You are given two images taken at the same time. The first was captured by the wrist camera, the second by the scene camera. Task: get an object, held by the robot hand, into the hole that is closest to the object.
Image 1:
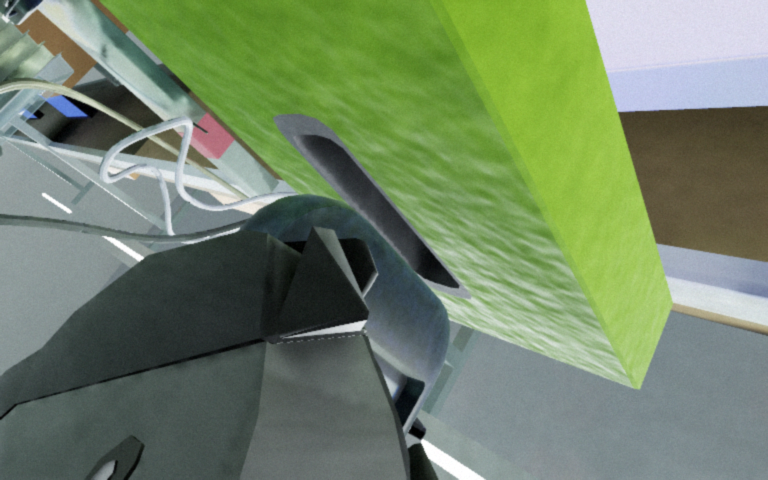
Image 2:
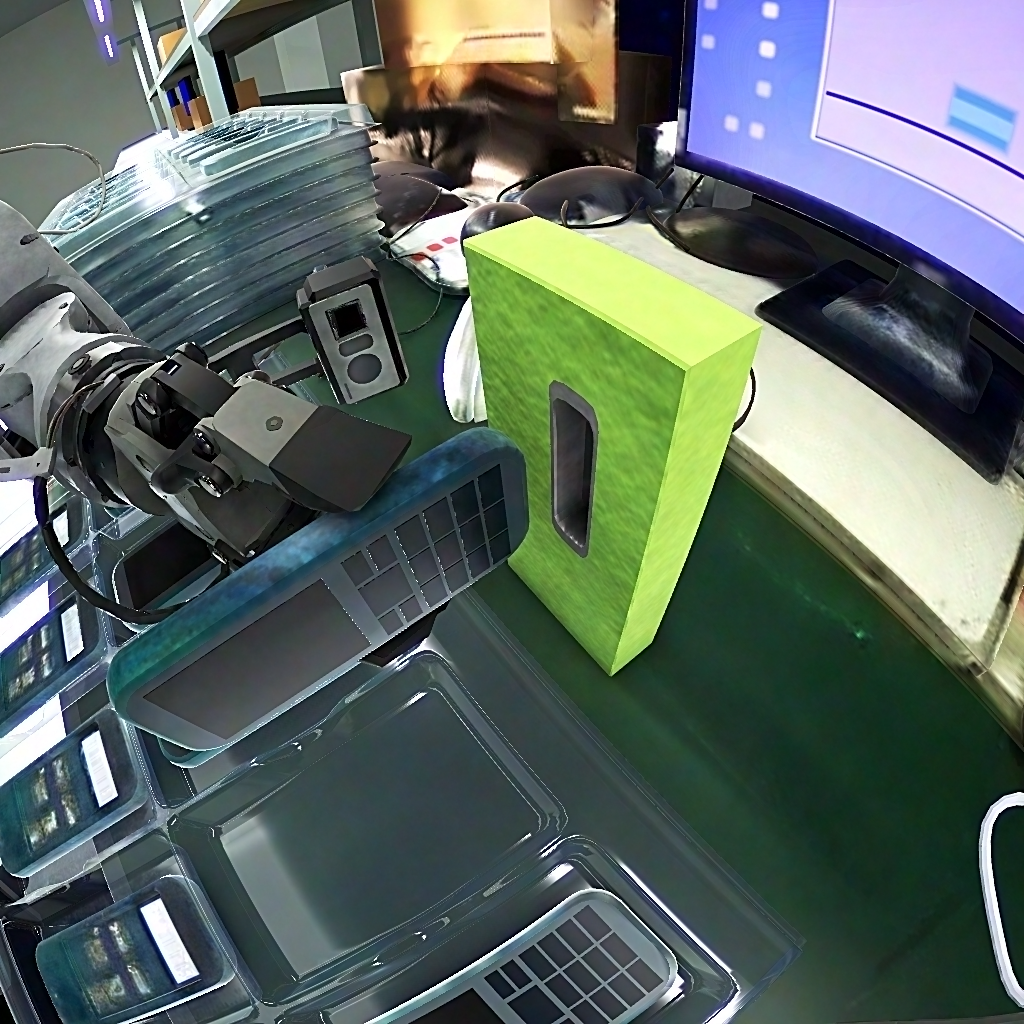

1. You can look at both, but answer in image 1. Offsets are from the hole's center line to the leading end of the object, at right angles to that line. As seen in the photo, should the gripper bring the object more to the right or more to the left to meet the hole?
It should bring it more to the left.
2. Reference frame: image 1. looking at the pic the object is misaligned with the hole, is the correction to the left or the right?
to the left
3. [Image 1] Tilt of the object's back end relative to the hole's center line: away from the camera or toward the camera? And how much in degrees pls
0°
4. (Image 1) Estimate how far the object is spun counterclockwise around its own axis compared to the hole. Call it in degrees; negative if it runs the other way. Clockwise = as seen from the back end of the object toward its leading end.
-1
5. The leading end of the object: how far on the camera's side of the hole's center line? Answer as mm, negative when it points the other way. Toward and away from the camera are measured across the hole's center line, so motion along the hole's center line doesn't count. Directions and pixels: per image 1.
12.6
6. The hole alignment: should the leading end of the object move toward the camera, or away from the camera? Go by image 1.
away
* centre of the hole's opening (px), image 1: (385,222)
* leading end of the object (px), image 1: (391,254)
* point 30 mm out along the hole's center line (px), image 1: (311,339)
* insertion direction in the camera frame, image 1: [0.51, -0.81, 0.29]
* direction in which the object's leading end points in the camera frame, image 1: [0.52, -0.81, 0.29]
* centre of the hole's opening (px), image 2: (571,481)
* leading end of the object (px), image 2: (519,483)
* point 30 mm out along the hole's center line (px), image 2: (483,538)
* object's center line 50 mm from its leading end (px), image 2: (372,576)
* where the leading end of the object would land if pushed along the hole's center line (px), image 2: (543,467)
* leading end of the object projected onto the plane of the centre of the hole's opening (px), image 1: (415,216)
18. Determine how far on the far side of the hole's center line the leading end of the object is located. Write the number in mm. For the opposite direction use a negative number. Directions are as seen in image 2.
11.1
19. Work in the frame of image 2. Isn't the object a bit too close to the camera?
No
